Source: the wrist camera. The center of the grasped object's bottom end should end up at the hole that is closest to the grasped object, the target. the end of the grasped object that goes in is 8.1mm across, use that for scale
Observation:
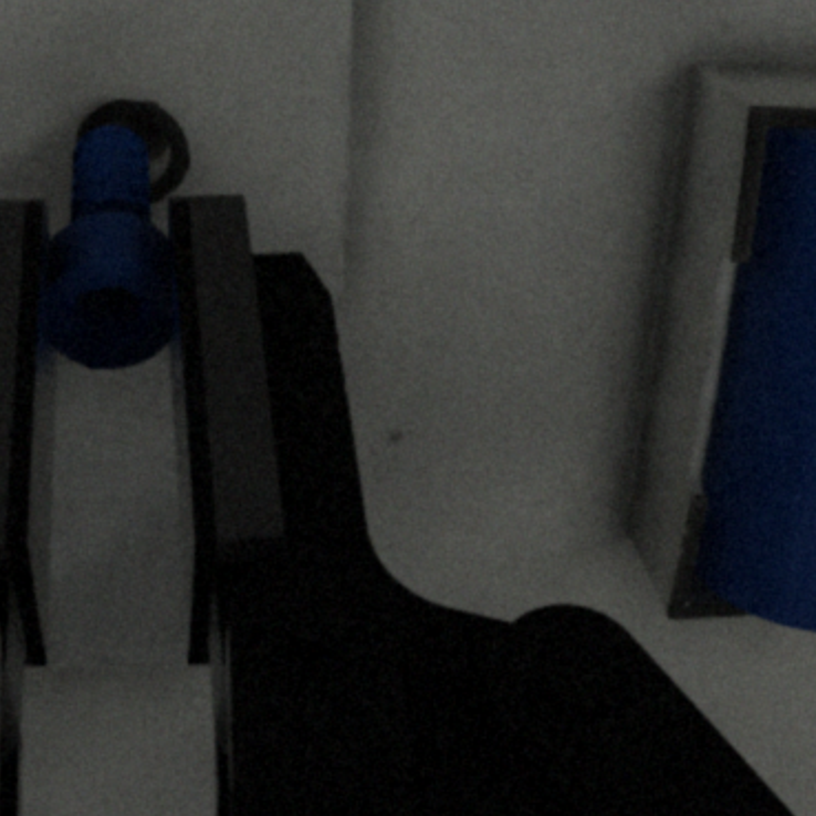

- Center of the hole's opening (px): [131, 153]
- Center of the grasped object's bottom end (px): [110, 154]
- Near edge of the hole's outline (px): [137, 116]
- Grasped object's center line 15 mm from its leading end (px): [111, 233]
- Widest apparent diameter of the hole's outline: 79 px
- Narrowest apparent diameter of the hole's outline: 74 px
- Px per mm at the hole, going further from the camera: 8.5
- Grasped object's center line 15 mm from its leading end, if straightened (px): [102, 198]
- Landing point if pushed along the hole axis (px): [114, 135]
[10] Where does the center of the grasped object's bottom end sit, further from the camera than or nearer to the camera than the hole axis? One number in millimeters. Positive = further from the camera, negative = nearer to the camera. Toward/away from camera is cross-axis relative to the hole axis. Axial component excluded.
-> -1.8
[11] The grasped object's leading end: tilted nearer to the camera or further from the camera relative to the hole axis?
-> Nearer
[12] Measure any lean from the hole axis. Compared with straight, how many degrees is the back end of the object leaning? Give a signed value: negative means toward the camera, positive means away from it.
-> +14°
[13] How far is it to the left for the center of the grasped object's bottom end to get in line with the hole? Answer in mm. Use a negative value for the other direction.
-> -2.2
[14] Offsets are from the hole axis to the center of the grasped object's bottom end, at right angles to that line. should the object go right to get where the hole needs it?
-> yes
